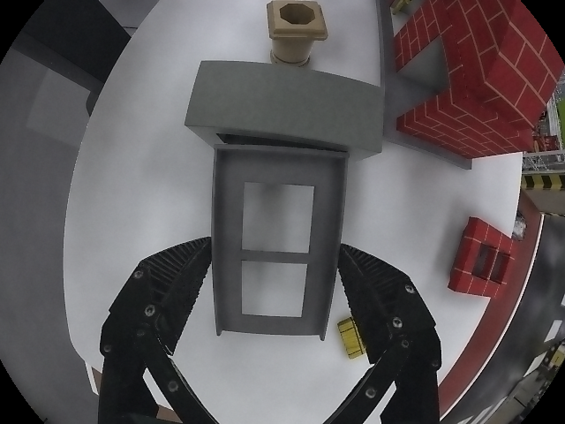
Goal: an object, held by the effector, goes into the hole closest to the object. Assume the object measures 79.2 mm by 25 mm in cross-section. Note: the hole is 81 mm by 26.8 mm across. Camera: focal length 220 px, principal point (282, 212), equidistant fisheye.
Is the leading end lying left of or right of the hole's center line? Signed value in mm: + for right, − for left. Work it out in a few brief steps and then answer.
Leading end at (281, 149), hole at (281, 145)
Gap along the axis ≈ 3.8 mm
Pushed straight in, it lands at (282, 143)
Its miss has a component of 0.9 px right
Scale that way ≈ 1.58 px/mm
Offset = 0.9 / 1.58 = 0.6 mm
Final answer: 0.6

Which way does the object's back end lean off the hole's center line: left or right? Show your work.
Leading end at (281, 149)
50 mm back along its center line: (276, 228)
If it were straight, that would be at (271, 229)
The difference has a component of 5.5 px right
At about 1.59 px/mm, that's 5.5 / 1.59 = 3.5 mm
Its back end leans asin(3.5 / 50) = 4° that way, so its leading end points left
Final answer: right

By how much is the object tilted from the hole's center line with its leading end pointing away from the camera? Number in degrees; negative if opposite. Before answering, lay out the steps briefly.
If it were straight, the object would be seen about 78° from end-on
It's seen about 82° from end-on
Its back end leans 82 - 78 = 4° away from the camera, so its leading end points towards the camera
Final answer: -4
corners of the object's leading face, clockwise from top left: (213, 143), (349, 152), (338, 157), (223, 149)
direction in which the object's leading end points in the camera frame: [0.06, -0.99, -0.14]
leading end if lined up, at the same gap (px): (280, 151)
